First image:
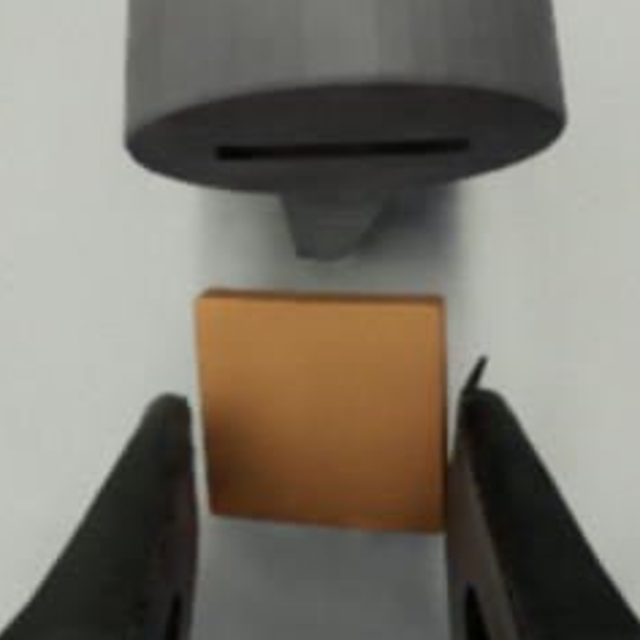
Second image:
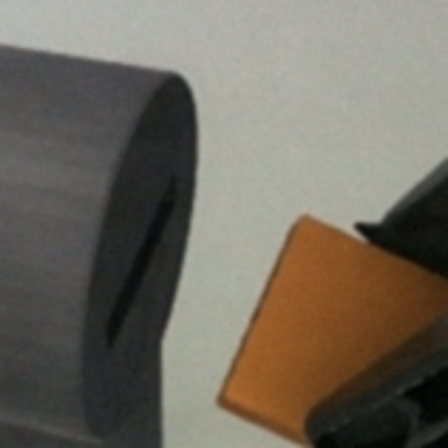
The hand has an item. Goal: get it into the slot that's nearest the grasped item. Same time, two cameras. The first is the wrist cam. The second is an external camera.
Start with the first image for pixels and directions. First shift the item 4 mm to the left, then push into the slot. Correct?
Not yet. That move goes the wrong way. Swing the item's rear end 22 degrees toward the viewer, pivoting on its leading end. Twist it 17 degrees clockwise, as seen from its rear end. Shift the item 4 mm to the right. Then guide it straight in.
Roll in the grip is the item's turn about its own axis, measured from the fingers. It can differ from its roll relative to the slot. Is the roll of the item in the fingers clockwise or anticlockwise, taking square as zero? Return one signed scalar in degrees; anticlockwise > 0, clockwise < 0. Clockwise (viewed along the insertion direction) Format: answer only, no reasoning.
+14
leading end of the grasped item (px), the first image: (317, 296)
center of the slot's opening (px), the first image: (346, 150)
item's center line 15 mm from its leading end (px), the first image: (323, 431)
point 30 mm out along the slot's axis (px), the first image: (360, 439)
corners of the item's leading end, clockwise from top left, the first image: (190, 297), (205, 286), (446, 293), (440, 305)
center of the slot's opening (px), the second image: (142, 260)
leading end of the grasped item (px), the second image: (257, 308)
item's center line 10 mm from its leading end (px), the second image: (335, 344)
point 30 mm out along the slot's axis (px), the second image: (392, 309)
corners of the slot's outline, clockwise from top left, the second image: (176, 167), (177, 200), (108, 356), (105, 325)
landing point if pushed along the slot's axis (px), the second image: (133, 283)
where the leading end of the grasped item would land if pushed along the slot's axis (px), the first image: (311, 151)
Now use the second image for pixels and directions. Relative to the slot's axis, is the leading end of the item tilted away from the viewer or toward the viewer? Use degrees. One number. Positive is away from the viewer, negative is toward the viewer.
-18
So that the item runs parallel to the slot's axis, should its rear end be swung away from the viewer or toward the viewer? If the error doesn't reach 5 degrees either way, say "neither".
toward
